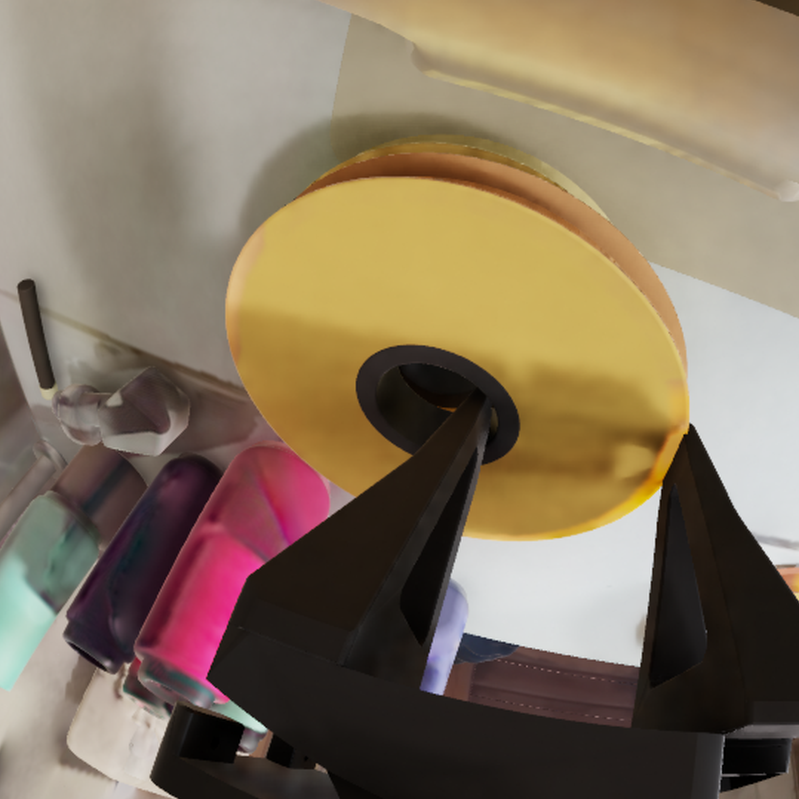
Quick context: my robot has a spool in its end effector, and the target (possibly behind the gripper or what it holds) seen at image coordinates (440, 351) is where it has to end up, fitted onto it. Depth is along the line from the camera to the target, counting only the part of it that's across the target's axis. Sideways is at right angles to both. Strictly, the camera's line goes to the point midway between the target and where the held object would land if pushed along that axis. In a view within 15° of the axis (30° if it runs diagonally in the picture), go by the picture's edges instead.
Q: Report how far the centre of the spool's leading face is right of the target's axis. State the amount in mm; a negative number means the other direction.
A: 5.3

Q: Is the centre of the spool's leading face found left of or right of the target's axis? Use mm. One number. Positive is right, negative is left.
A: 5.3

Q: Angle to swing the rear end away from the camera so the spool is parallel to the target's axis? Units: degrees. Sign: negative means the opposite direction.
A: -8

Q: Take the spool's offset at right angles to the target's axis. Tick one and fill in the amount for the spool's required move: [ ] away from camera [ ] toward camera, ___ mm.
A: Away from camera, 5.7 mm

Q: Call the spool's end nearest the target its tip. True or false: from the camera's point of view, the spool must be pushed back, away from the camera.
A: True

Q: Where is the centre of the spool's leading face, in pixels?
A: (453, 371)

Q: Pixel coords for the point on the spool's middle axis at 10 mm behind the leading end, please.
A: (441, 398)

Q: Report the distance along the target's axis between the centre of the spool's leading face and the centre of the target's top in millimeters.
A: 14.0 mm

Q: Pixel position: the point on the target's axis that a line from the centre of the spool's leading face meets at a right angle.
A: (428, 379)

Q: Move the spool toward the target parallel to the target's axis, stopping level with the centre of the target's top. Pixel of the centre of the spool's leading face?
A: (463, 344)
